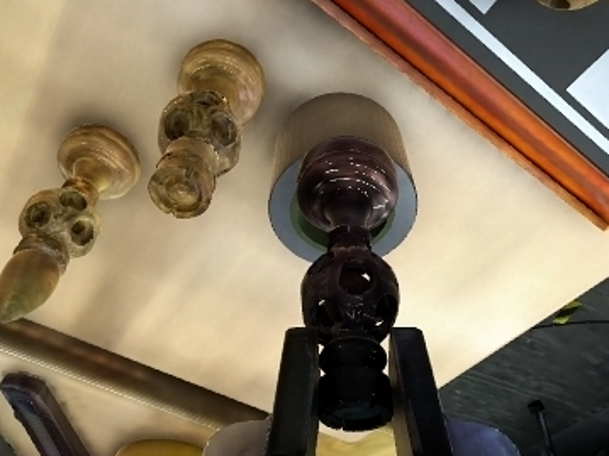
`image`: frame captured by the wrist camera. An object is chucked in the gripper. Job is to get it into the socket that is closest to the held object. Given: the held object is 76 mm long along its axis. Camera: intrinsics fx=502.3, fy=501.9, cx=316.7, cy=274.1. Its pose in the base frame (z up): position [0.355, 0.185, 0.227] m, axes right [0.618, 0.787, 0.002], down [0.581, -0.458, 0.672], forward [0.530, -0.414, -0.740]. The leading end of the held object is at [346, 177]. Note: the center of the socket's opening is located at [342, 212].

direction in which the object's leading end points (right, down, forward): [0.01, -0.78, 0.63]
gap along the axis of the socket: 1.1 cm
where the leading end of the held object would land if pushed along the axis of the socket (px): [345, 158]
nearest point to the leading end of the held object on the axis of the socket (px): [344, 232]
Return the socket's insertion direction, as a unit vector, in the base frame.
[0.00, 0.00, -1.00]
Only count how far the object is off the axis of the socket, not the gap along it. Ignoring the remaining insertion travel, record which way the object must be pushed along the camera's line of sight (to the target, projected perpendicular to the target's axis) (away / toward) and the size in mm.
Away, 21 mm
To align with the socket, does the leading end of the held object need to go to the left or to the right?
left
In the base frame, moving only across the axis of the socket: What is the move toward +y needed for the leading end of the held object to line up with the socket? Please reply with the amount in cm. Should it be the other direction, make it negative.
-1.3
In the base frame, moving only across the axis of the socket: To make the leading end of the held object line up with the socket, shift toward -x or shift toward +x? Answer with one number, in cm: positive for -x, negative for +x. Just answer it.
-1.6
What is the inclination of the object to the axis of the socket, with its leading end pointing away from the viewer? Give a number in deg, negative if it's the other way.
-8
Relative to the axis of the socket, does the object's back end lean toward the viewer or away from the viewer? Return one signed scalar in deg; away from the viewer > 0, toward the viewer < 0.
8
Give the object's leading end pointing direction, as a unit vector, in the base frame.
[-0.11, 0.10, -0.99]
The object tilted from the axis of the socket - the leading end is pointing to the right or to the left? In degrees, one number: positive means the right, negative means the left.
2
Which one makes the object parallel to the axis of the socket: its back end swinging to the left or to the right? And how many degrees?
2 deg right
